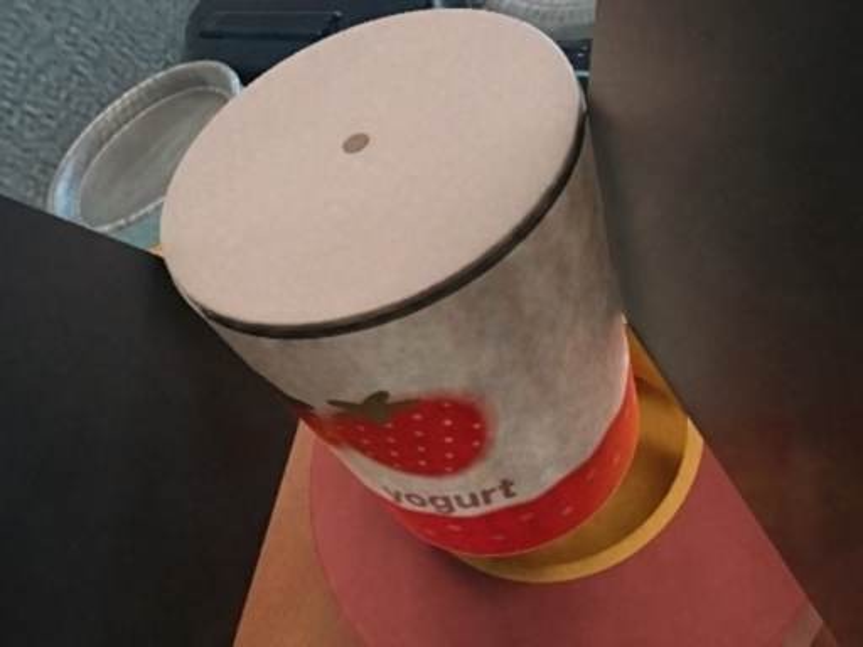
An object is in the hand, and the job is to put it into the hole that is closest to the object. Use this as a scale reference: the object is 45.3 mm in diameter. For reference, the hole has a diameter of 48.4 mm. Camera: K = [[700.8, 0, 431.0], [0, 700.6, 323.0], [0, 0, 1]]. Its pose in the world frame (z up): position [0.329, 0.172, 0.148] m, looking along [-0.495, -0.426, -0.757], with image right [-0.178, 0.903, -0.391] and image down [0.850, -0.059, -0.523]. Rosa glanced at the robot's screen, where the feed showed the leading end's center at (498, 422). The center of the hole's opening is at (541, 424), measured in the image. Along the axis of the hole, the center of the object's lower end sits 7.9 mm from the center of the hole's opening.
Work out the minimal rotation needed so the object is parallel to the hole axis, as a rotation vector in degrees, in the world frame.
[5, 3, 0]

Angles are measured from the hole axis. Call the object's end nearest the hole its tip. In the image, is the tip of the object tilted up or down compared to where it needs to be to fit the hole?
down

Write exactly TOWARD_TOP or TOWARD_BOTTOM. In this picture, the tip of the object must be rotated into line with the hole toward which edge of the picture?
TOWARD_TOP

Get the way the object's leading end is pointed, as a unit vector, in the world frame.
[0.05, -0.08, -1.00]

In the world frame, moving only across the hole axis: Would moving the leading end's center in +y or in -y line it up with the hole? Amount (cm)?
+y, 0.48 cm

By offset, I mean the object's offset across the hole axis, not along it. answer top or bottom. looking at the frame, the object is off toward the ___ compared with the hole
bottom

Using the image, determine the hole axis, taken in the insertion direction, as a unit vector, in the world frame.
[0.00, 0.00, -1.00]

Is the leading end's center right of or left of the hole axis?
left

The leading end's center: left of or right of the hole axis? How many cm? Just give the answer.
left, 0.53 cm

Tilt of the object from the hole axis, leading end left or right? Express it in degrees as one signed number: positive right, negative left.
-5

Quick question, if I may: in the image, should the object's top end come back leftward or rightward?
It should come back 5° leftward.

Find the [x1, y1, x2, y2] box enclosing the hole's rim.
[415, 308, 687, 566]

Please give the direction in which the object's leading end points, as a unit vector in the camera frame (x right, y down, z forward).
[0.31, 0.57, 0.76]

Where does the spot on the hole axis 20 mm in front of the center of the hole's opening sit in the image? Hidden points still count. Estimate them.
(505, 370)

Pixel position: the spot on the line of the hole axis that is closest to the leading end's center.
(528, 404)

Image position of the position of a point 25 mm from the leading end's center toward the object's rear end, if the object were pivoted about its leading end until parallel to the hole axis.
(441, 348)

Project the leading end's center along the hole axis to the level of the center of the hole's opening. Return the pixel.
(512, 441)
